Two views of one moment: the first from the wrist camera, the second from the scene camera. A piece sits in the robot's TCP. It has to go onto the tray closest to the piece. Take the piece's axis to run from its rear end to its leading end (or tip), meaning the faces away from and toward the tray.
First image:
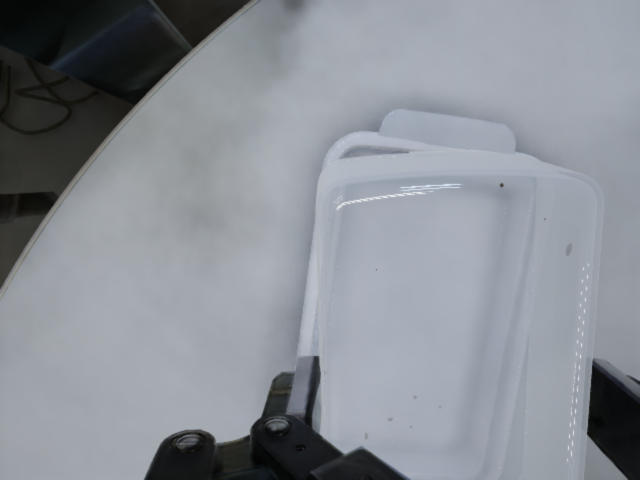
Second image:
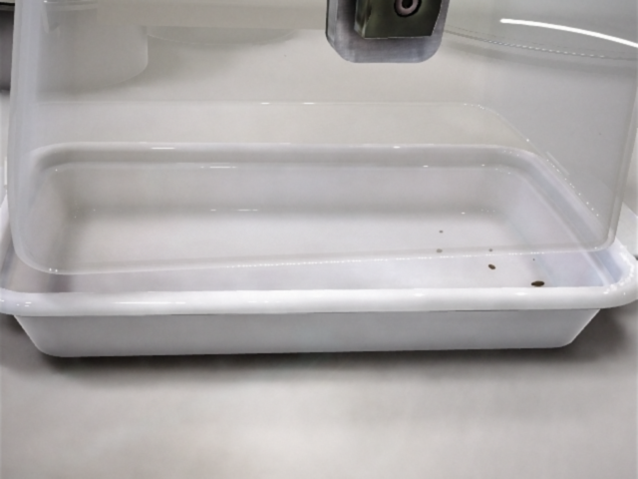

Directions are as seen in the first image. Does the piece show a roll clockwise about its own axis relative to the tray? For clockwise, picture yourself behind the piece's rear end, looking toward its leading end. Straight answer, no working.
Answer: no

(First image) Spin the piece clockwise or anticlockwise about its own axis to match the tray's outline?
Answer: clockwise

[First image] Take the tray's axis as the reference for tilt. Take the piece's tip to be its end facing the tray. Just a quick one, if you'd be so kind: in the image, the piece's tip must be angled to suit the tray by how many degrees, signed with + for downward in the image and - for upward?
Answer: +2.7°

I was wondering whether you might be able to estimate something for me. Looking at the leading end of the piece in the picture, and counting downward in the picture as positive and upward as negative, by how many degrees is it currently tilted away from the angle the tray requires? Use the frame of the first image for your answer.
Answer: -2.7°

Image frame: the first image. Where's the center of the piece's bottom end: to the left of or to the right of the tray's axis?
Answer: right

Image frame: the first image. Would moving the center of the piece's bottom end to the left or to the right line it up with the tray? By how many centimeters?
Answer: 0.08 cm left

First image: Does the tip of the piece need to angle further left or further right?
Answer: Further left
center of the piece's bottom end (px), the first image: (425, 332)
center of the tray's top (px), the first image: (417, 326)
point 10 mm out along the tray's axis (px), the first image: (423, 333)
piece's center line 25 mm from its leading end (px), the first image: (434, 357)
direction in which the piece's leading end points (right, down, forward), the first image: [0.08, -0.17, 0.98]
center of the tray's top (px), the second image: (304, 206)
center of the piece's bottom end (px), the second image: (304, 172)
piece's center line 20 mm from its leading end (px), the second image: (313, 101)
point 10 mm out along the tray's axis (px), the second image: (305, 171)
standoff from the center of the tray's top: 0.95 cm
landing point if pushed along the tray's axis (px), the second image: (302, 205)
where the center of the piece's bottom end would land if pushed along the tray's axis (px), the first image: (419, 325)

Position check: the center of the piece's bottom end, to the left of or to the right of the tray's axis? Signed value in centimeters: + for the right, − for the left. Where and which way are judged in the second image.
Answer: -0.04
